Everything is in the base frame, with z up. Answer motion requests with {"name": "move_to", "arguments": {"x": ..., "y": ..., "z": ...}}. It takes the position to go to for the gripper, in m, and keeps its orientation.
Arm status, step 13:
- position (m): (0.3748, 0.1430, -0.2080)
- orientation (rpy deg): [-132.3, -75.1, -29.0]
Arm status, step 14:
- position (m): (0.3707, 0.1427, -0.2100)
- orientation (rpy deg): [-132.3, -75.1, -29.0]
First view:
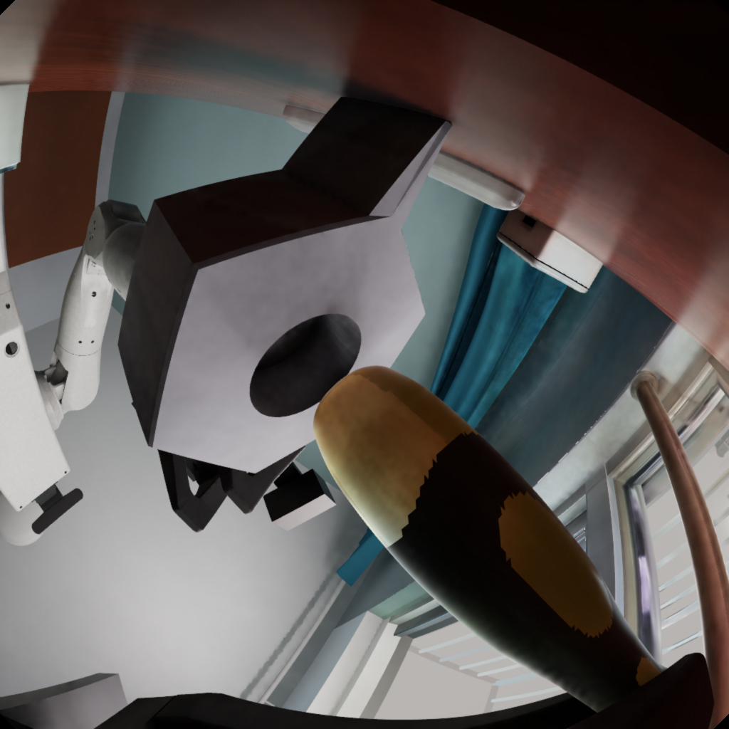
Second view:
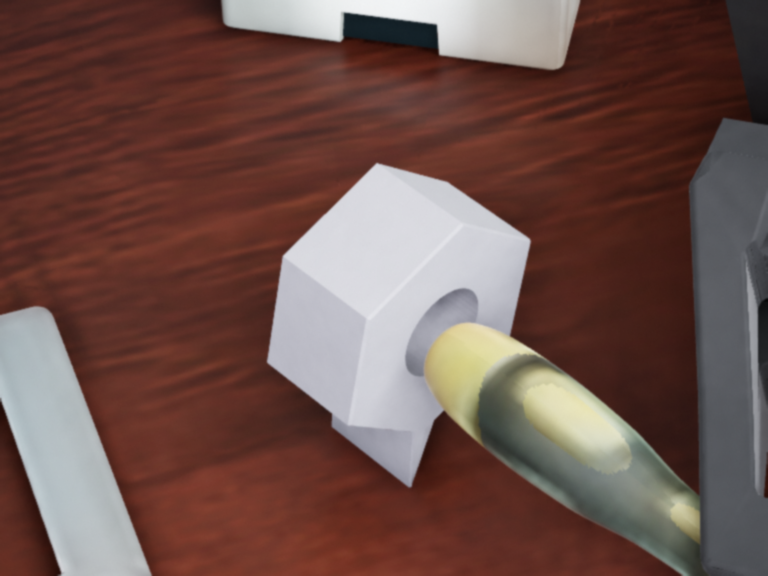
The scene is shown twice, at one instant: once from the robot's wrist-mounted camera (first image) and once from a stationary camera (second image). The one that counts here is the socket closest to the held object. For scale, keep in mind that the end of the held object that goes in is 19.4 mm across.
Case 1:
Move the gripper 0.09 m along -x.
{"name": "move_to", "arguments": {"x": 0.2807, "y": 0.1427, "z": -0.2100}}
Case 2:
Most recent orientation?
[-132.3, -75.1, -29.0]
